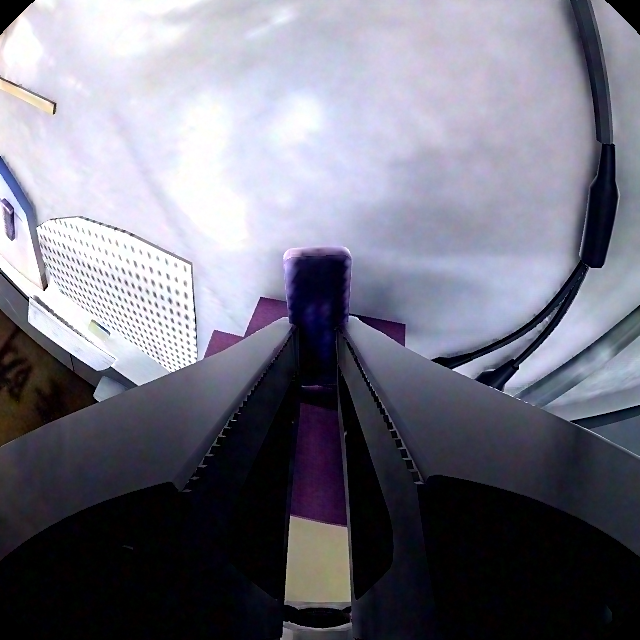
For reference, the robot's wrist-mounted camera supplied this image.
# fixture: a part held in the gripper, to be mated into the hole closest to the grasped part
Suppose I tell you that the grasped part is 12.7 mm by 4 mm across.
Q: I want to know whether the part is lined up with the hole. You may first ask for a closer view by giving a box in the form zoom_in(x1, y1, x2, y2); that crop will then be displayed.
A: zoom_in(200, 230, 470, 500)
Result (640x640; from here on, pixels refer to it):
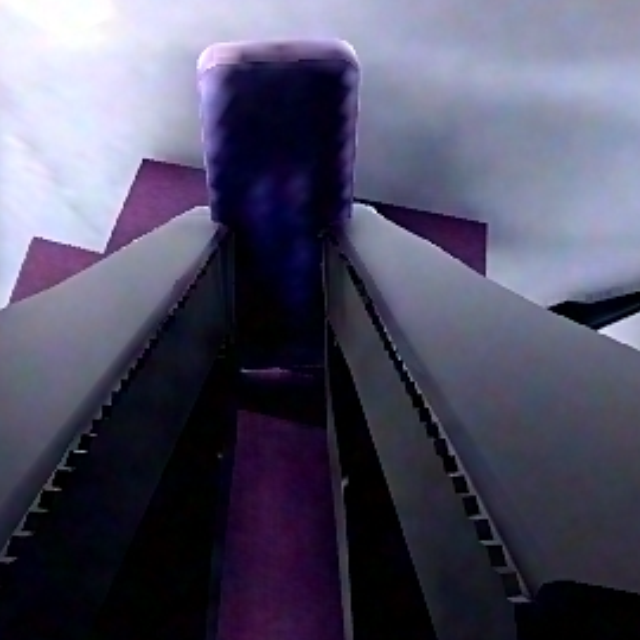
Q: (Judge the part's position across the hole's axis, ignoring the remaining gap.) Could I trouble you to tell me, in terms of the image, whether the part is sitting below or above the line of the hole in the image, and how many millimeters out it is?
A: Above, 3.7 mm
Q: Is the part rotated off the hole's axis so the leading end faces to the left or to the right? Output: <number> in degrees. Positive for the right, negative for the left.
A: 1.0
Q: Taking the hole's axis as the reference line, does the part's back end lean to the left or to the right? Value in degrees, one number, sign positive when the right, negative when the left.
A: -1.0
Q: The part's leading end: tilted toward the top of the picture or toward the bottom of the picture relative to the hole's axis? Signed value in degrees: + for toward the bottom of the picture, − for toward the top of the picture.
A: 23.6
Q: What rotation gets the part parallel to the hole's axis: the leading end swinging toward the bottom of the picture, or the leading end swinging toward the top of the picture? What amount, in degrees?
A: Up, 23.6 degrees
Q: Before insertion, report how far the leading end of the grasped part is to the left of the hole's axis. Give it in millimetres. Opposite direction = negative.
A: 0.1
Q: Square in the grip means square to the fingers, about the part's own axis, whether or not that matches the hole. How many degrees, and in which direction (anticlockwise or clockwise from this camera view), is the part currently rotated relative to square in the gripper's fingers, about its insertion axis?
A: 4.0°, anticlockwise
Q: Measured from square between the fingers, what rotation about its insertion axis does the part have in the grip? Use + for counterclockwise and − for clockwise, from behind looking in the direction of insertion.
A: 4.0°
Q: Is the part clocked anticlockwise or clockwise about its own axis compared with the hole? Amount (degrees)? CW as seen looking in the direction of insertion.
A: Anticlockwise, 16.7 degrees
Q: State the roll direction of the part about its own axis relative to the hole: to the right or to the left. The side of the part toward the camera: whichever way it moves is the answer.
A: Right
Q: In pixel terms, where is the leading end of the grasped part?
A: (283, 356)
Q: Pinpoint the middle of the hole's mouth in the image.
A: (283, 394)
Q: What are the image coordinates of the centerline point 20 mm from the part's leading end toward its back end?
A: (281, 228)
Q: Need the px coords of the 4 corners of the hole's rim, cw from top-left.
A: (230, 356), (349, 383), (339, 431), (218, 403)
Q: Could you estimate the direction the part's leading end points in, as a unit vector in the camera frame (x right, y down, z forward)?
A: [0.01, 0.75, 0.67]
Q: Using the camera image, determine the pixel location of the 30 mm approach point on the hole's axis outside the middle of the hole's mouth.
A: (286, 327)
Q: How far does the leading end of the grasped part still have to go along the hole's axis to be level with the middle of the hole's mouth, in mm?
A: Unclear when looking along the axis: roughly 0 to 10 mm. A side view would settle it.
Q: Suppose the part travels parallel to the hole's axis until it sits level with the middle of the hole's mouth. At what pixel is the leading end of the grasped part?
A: (283, 363)
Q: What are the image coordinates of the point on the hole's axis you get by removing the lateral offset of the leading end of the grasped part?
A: (284, 388)
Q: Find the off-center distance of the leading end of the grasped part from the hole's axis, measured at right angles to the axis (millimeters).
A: 3.7 mm
